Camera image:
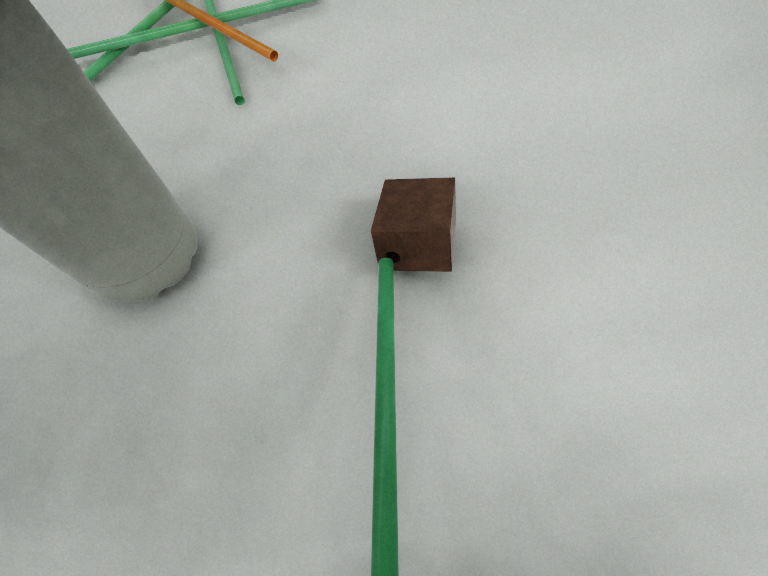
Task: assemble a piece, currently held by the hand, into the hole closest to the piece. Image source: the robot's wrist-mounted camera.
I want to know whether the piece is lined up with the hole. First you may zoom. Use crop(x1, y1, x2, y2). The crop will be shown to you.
crop(340, 220, 440, 320)
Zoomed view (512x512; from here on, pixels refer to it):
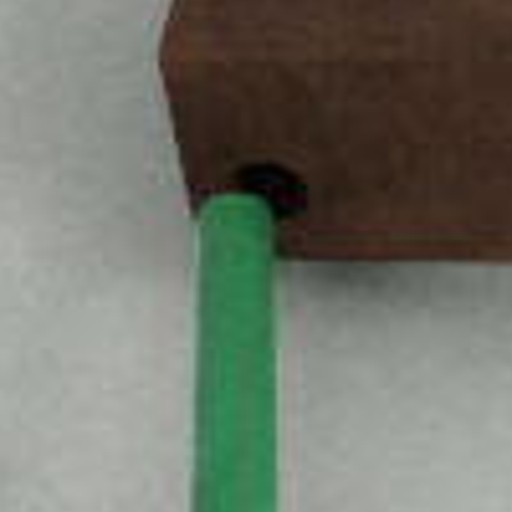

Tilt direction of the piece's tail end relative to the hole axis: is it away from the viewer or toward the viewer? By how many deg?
8° toward

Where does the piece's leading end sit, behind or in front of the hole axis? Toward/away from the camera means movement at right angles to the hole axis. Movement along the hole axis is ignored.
in front

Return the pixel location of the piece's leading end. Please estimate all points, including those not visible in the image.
(234, 222)

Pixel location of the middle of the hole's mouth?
(267, 192)

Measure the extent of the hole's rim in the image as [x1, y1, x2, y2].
[226, 162, 308, 220]

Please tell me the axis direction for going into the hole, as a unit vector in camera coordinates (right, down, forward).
[0.16, -0.74, 0.65]

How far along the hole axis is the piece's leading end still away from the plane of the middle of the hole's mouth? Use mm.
8.1 mm

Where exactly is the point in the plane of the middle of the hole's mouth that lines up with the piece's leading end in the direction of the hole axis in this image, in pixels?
(247, 168)

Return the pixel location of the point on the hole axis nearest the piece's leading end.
(256, 246)

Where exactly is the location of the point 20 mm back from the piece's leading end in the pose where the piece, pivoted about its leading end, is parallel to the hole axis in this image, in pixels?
(201, 369)

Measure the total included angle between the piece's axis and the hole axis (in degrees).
12
